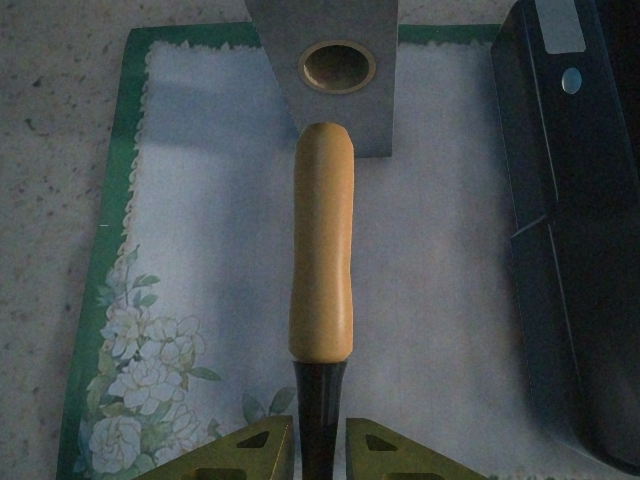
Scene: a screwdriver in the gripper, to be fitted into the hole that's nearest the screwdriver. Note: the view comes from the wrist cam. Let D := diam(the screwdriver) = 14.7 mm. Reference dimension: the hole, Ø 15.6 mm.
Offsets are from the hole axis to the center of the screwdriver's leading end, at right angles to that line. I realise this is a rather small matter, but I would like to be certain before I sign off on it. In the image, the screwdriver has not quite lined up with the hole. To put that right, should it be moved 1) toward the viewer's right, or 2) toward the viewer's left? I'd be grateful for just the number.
1
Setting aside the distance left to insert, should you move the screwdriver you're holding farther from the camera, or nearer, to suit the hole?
Nearer
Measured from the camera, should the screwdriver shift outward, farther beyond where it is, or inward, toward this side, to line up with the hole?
Inward
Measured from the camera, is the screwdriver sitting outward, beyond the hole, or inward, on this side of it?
Outward
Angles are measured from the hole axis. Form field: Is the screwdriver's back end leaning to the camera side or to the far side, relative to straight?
The back end leans 5° to the far side.
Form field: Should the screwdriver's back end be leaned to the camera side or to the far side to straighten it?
The back end should be leaned 5° to the camera side.
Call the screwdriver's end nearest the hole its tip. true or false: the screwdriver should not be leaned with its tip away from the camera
false
